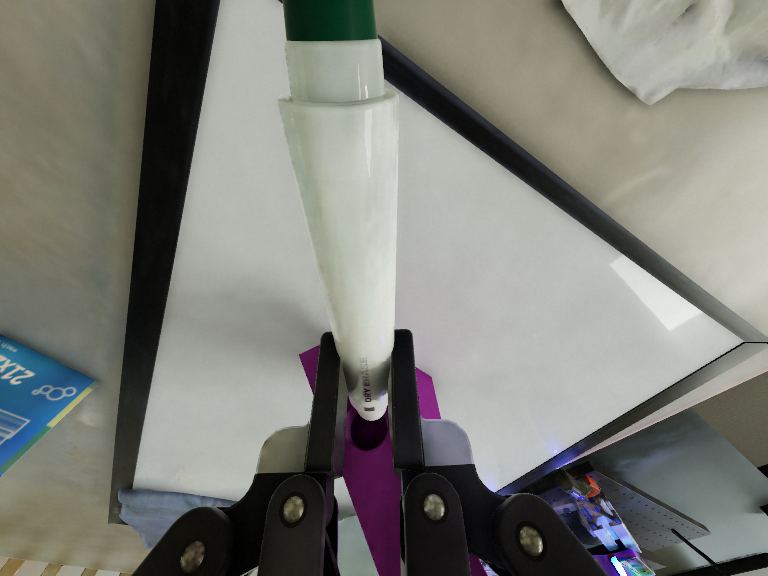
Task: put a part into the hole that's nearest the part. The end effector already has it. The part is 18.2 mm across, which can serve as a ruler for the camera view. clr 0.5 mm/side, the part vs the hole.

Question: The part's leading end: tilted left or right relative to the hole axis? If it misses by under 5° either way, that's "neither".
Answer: neither
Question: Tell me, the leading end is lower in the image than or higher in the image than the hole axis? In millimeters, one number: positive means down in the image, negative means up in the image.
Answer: -7.3
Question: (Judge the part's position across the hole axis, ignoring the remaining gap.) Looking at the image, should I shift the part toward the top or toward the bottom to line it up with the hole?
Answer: Shift it toward the bottom of the image.
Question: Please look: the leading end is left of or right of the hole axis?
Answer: Right
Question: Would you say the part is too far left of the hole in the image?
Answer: No
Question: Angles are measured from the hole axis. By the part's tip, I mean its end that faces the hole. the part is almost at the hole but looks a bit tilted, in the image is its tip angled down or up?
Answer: its tip is angled down.
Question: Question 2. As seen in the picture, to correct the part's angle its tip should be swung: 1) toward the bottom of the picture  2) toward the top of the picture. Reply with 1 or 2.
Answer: 2
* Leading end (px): (371, 405)
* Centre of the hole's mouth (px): (366, 424)
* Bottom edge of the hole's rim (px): (365, 450)
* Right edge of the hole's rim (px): (388, 424)
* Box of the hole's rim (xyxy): [343, 400, 388, 450]
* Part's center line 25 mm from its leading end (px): (369, 378)
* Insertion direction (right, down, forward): [0.00, 0.53, 0.85]
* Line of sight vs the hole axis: 6°
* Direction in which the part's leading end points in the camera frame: [0.01, 0.71, 0.70]
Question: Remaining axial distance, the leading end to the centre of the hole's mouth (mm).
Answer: Can't tell exactly from nearly end-on: roughly 0 to 6 mm. A side view would help.
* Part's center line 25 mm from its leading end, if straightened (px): (369, 394)
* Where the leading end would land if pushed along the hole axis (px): (372, 406)
